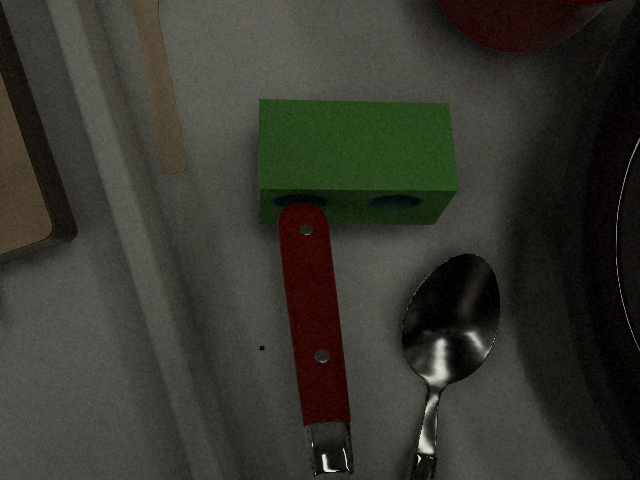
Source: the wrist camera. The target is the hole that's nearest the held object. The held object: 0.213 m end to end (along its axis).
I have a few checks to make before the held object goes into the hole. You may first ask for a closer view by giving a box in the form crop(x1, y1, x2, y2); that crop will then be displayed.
crop(190, 110, 450, 370)
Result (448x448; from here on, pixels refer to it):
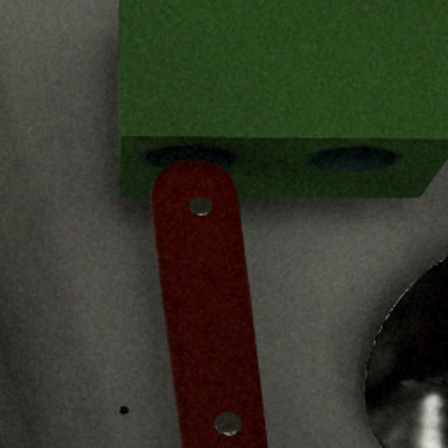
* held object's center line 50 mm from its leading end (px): (213, 358)
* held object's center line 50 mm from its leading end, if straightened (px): (196, 390)
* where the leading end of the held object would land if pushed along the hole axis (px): (189, 150)
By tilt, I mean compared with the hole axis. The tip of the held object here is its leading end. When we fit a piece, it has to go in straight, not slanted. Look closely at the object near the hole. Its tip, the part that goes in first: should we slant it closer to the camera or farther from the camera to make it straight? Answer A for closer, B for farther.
A
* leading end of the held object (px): (190, 164)
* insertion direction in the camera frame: [-0.04, -0.94, 0.34]
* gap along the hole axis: 3.3 mm
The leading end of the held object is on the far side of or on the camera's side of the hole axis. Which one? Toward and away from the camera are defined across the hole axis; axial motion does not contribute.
camera's side
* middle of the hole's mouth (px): (189, 158)
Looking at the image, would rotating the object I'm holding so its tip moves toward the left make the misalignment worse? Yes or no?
Yes
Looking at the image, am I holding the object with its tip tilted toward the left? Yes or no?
Yes
